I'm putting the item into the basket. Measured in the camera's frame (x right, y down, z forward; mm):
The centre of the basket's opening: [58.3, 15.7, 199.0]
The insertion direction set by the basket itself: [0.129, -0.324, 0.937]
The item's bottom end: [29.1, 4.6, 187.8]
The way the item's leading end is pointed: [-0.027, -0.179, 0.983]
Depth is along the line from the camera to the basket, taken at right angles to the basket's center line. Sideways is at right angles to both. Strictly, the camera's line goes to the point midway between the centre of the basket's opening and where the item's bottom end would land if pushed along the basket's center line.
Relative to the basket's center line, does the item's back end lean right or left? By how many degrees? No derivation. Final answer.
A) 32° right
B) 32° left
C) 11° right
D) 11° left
C
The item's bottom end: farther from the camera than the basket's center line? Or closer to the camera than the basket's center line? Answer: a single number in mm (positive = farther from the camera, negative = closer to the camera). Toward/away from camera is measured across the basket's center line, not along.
-21.0
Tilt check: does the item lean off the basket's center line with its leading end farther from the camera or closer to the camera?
Farther
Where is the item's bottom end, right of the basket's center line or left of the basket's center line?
Left
